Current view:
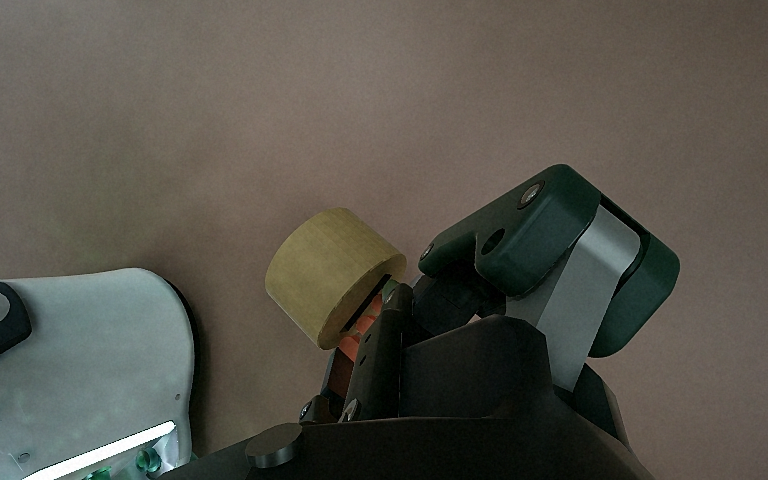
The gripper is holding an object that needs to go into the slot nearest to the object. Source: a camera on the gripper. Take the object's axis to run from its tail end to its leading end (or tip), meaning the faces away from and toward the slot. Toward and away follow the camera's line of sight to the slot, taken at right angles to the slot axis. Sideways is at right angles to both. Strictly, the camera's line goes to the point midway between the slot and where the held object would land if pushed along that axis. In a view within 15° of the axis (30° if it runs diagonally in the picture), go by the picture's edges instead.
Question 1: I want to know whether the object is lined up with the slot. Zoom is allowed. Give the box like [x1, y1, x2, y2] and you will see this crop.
[280, 240, 420, 380]
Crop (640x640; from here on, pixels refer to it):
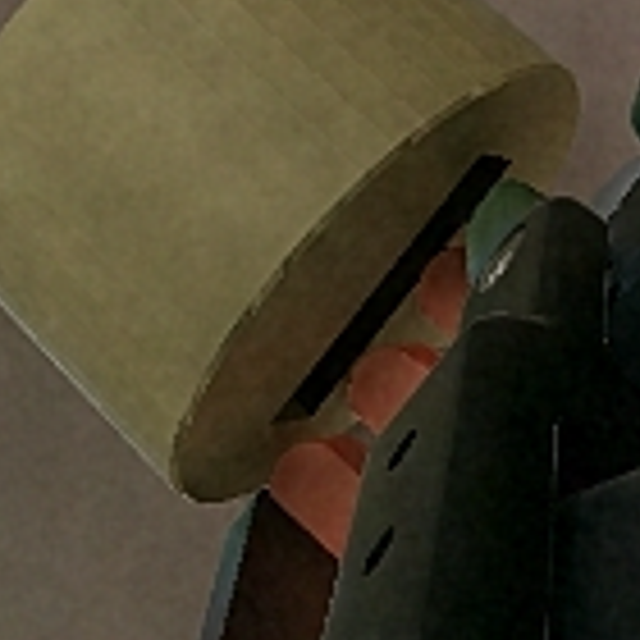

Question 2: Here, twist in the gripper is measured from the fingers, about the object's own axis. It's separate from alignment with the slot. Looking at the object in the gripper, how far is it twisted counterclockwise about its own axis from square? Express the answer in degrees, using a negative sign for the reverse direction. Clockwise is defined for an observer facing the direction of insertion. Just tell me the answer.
-1

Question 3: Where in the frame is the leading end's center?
(368, 357)

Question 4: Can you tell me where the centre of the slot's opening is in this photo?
(393, 290)

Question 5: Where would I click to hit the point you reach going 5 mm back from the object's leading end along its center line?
(404, 392)

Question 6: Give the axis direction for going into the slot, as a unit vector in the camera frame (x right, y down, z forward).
[-0.72, -0.60, 0.36]

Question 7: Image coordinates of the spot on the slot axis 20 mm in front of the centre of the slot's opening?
(542, 430)

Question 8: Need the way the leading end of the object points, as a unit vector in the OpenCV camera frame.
[-0.72, -0.59, 0.36]

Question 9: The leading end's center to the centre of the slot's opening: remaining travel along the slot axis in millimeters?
3 mm

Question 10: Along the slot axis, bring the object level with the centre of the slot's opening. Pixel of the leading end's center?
(348, 338)
